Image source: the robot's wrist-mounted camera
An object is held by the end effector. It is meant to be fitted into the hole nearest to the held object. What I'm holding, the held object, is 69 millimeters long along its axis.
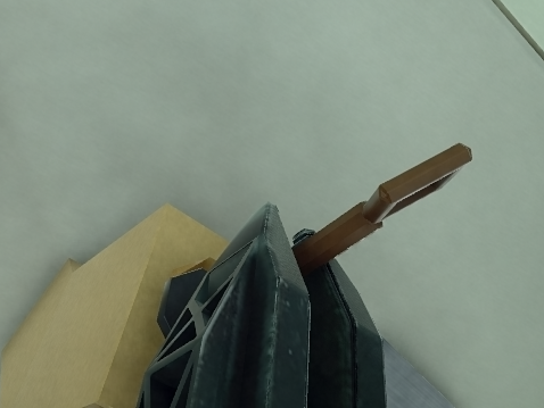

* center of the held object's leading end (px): (204, 327)
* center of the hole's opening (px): (215, 321)
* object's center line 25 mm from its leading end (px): (281, 275)
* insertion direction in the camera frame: [-0.57, 0.46, 0.68]
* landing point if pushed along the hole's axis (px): (185, 335)
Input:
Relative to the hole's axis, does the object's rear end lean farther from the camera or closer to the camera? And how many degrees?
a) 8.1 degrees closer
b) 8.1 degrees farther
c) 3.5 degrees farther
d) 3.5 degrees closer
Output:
b
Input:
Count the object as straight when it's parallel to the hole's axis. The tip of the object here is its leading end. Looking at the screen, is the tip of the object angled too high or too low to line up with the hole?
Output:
Too low
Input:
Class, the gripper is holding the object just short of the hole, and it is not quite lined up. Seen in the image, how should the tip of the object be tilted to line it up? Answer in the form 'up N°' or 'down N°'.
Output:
up 6.9°
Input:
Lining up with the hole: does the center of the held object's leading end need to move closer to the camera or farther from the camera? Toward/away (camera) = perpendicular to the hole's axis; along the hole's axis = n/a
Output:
farther
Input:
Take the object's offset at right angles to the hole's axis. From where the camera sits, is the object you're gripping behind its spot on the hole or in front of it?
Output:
In front
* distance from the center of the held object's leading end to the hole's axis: 9.5 mm
